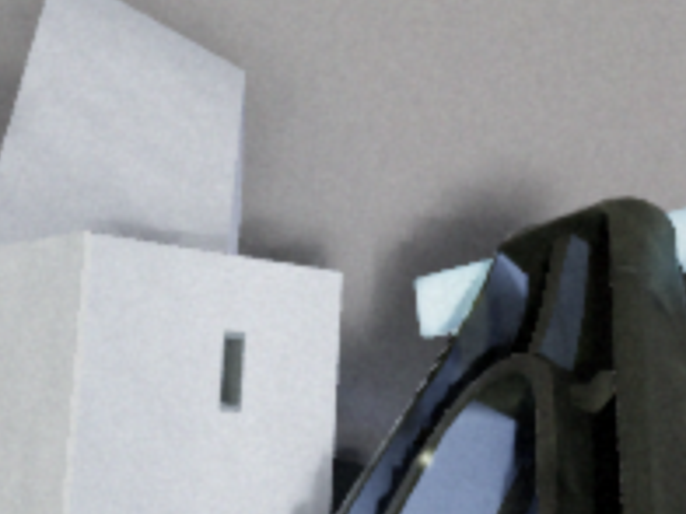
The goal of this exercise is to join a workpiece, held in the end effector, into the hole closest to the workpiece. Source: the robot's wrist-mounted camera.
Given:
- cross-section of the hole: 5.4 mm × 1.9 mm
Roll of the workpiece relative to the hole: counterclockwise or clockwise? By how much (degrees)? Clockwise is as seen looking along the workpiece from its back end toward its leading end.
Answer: counterclockwise, 4 degrees
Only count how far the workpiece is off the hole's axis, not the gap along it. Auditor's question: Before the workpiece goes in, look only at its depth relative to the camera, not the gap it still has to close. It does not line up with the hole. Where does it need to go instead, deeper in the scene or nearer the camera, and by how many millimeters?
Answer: Nearer the camera, 8.4 mm
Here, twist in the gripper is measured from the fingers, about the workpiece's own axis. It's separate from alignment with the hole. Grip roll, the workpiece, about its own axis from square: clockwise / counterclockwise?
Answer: counterclockwise
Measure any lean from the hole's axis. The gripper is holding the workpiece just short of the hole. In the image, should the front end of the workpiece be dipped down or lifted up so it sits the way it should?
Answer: up
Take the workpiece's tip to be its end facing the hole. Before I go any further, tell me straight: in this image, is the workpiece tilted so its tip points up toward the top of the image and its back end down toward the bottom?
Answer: No
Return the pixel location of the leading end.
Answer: (422, 308)
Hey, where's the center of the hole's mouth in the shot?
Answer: (232, 371)
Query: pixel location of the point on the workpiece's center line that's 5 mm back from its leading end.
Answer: (462, 297)
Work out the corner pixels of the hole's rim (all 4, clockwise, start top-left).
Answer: (225, 337), (243, 339), (239, 405), (220, 403)
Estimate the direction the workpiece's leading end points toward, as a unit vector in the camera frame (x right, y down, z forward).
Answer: [-0.72, 0.23, 0.66]
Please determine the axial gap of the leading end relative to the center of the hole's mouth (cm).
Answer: 1.40 cm
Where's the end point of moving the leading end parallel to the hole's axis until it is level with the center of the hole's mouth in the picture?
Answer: (308, 320)
